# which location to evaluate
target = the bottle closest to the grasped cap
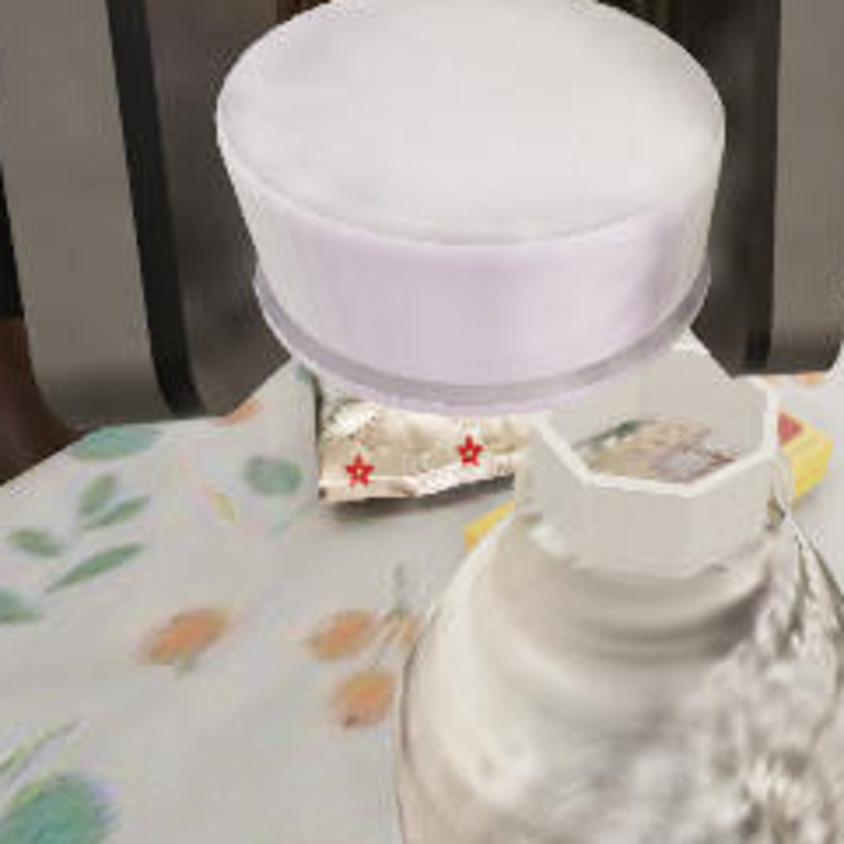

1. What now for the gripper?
Swing the grasped cap's top 16 degrees to the far side, pivoting on its leading end. Move the grasped cap 13.7 mm right and 9.7 mm to the far side. Then push it straight on.

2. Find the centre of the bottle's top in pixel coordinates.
[661, 406]

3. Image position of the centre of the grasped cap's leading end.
[501, 244]

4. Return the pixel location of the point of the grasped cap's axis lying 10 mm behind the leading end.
[494, 133]

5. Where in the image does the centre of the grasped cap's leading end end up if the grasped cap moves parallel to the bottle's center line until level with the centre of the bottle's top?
[512, 478]
